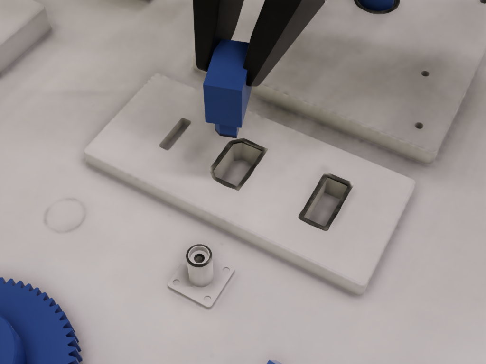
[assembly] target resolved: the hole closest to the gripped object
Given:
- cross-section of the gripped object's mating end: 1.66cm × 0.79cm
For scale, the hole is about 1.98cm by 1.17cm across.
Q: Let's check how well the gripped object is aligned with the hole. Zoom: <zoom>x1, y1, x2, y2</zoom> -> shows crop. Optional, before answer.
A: <zoom>130, 40, 320, 230</zoom>
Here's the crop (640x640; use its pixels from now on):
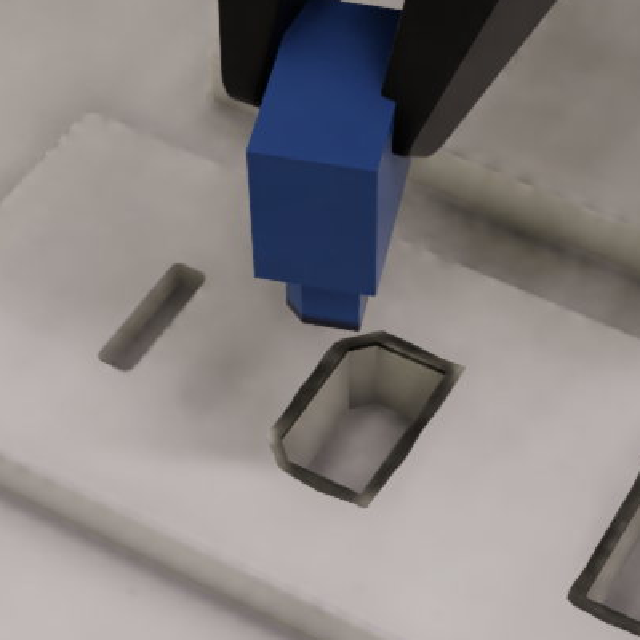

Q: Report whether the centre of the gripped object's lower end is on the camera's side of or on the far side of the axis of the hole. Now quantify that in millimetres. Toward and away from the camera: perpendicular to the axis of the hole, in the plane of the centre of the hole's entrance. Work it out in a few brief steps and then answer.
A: Lower end at (337, 264), hole at (359, 411)
Gap along the axis ≈ 23.2 mm
Pushed straight in, it lands at (340, 404)
Its miss has a component of 7.4 px away from the camera
Scale that way ≈ 7.01 px/mm
Offset = 7.4 / 7.01 = 1.1 mm
Final answer: far side, 1.1 mm

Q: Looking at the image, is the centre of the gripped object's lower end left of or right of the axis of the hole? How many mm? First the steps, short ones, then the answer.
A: Lower end at (337, 264), hole at (359, 411)
Gap along the axis ≈ 23.2 mm
Pushed straight in, it lands at (340, 404)
Its miss has a component of 19.2 px left
Scale that way ≈ 8.94 px/mm
Offset = 19.2 / 8.94 = 2.1 mm
Final answer: left, 2.1 mm

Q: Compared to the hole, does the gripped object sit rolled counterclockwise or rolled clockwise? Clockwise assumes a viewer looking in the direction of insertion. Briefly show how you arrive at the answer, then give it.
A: Across its lower end, its midline runs from (300, 258) to (375, 270)
Matched to the hole, that would run from (304, 250) to (371, 279)
So it's rolled about 18° counterclockwise
Final answer: counterclockwise

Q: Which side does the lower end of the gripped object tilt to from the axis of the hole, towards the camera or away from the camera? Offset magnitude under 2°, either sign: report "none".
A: none

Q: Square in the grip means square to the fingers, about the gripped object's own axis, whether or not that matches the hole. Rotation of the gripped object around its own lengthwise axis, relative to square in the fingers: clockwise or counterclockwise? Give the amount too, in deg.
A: counterclockwise, 14°

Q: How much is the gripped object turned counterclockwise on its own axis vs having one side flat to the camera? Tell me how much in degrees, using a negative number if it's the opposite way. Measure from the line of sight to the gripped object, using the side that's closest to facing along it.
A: -12
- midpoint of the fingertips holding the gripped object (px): (338, 130)
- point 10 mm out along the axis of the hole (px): (359, 354)
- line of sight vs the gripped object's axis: 41°
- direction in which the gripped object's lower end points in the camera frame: [-0.01, 0.57, 0.82]
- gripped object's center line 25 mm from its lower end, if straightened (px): (334, 83)
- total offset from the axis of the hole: 2.4 mm
